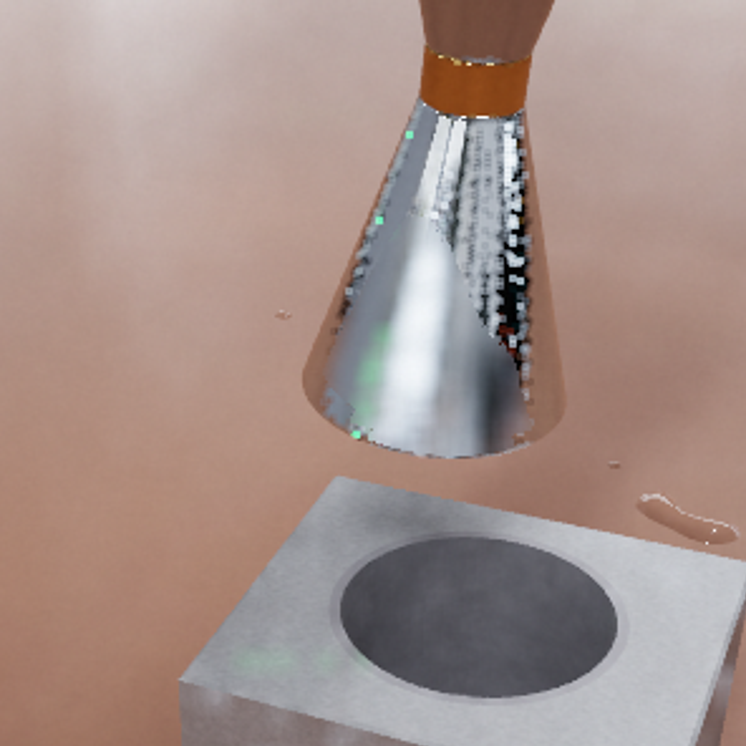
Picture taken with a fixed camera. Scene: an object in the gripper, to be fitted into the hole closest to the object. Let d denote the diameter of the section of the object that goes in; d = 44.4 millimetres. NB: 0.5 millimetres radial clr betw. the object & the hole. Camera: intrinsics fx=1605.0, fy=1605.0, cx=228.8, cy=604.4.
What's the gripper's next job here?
Swing the object's tail end 3.8° left and 2.0° away from the camera, pivoting on its bottom. Move the object 9.9 mm right and 24.5 mm towards the camera. Then push it straight in.
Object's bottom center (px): (433, 388)
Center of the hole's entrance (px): (477, 611)
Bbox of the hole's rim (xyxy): [340, 537, 617, 697]
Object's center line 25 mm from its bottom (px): (451, 251)
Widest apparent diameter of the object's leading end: 265 px
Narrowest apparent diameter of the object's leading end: 132 px
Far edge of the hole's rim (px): (480, 537)
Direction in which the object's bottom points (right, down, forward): [-0.04, 0.79, 0.62]
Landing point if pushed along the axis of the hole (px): (425, 528)
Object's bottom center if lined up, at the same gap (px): (489, 465)
